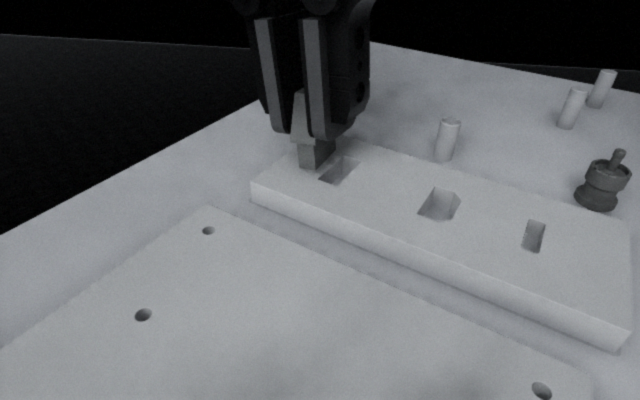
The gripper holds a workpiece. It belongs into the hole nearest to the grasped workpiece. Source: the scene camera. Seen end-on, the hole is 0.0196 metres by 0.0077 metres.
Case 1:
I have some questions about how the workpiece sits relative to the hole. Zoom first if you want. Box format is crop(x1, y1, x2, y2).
crop(220, 90, 370, 240)
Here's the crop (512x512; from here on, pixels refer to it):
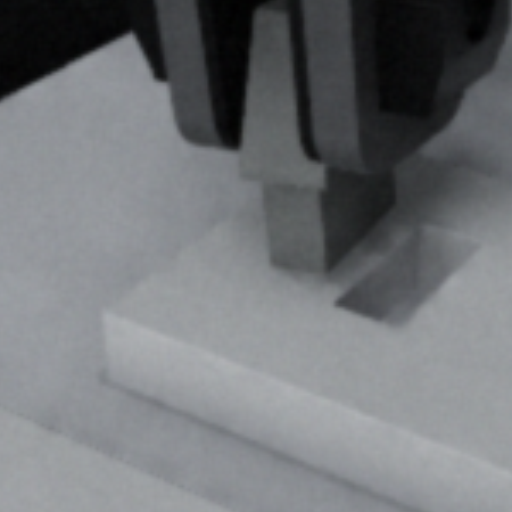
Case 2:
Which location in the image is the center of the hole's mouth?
x=410, y=271
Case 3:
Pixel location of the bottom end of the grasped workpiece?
x=335, y=234
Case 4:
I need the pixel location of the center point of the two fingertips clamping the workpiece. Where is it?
x=320, y=61
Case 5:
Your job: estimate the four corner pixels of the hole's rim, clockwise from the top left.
x=332, y=303, x=422, y=222, x=484, y=242, x=397, y=327
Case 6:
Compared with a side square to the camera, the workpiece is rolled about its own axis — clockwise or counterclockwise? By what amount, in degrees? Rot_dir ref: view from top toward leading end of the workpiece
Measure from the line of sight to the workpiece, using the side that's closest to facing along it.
clockwise, 27°
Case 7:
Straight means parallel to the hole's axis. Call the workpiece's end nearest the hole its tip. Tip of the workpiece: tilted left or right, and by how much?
Right by 6°
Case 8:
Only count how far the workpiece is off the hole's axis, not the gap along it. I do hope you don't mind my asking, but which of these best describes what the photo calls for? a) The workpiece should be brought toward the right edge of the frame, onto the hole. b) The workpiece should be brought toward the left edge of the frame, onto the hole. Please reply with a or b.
a
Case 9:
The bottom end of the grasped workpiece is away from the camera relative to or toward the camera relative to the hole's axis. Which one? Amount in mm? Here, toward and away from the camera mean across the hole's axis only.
away, 4.2 mm
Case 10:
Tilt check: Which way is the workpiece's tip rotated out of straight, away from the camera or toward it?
The tip is rotated 5° toward the camera.
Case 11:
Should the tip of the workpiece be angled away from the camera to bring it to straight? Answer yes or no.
yes
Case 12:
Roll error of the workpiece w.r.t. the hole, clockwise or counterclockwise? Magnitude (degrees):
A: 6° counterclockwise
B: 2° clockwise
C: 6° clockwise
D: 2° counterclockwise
A
